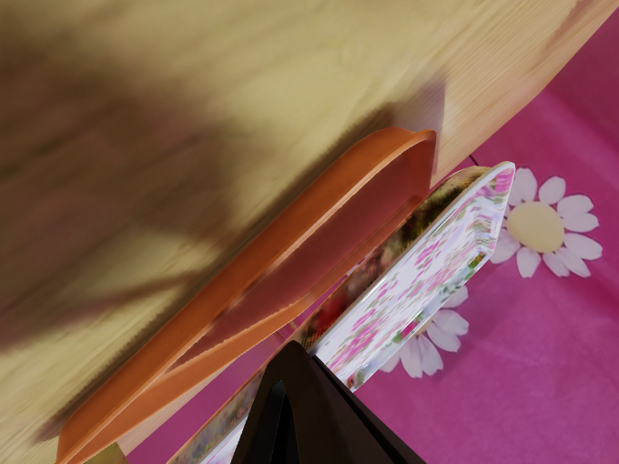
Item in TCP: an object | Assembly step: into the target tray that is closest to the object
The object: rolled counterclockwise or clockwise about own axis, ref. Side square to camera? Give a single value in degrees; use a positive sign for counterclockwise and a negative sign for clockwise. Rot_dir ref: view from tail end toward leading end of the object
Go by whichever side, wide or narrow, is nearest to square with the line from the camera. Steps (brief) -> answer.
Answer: Across its leading end, its midline runs from (293, 408) to (475, 225)
Square to the camera, that would run from (278, 416) to (473, 234)
So it's rolled about 14° counterclockwise
So: 14

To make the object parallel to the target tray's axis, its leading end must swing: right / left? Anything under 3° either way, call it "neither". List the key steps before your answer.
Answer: Leading end at (382, 319)
10 mm back along its center line: (390, 330)
If it were straight, that would be at (390, 330)
The difference has a component of 0.0 px left
At about 1.33 px/mm, that's 0.0 / 1.33 = 0.0 mm
Its tail end leans asin(0.0 / 10) = 0° that way
So: neither

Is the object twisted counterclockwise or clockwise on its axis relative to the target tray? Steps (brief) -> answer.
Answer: Across its leading end, its midline runs from (293, 408) to (475, 225)
Matched to the target tray, that would run from (295, 407) to (475, 225)
So it's rolled about 2° clockwise
So: Clockwise

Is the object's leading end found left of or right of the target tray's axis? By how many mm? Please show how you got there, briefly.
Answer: Leading end at (382, 319), target tray at (327, 275)
Gap along the axis ≈ 53.4 mm
Pushed straight in, it lands at (338, 266)
Its miss has a component of 13.7 px right
Scale that way ≈ 1.25 px/mm
Offset = 13.7 / 1.25 = 11.0 mm
So: Right, 11.0 mm

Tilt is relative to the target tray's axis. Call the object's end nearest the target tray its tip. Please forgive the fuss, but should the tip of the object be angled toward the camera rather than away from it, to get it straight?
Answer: Yes

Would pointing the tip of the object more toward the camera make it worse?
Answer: No

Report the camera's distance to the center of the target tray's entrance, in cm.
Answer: 26.0 cm

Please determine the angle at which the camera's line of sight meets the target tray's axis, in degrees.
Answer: 85°
